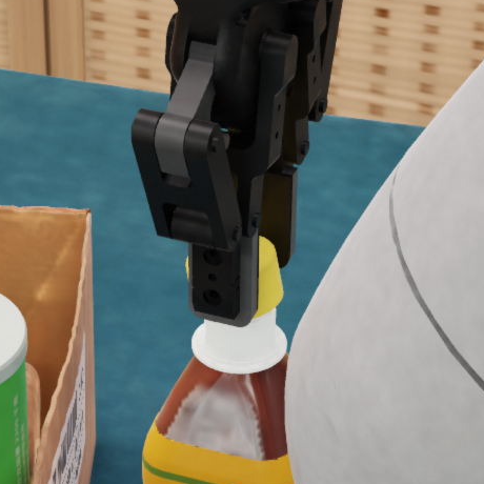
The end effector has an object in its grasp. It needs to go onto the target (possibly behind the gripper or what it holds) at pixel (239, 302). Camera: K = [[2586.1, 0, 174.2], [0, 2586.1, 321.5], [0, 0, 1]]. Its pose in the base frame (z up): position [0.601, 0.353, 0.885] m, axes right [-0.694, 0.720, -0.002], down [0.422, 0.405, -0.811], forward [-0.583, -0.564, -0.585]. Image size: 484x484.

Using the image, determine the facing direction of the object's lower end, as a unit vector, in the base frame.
[-0.05, 0.17, -0.98]

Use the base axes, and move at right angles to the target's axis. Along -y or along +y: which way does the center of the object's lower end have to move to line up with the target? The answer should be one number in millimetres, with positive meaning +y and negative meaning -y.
-4.8

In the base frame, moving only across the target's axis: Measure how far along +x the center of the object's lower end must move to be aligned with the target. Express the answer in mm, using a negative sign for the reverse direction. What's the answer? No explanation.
-6.2

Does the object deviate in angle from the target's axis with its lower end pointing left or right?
right

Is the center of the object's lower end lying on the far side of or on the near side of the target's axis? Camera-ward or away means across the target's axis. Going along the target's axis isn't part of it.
near side

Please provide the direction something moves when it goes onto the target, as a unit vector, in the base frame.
[0.00, 0.00, -1.00]

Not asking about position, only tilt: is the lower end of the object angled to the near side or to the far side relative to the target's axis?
near side

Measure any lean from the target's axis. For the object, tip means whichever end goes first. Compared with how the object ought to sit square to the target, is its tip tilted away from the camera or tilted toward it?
Toward it
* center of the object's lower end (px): (238, 298)
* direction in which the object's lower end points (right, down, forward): [0.16, 0.84, 0.51]
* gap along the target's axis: 7.0 mm
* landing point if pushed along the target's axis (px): (237, 315)
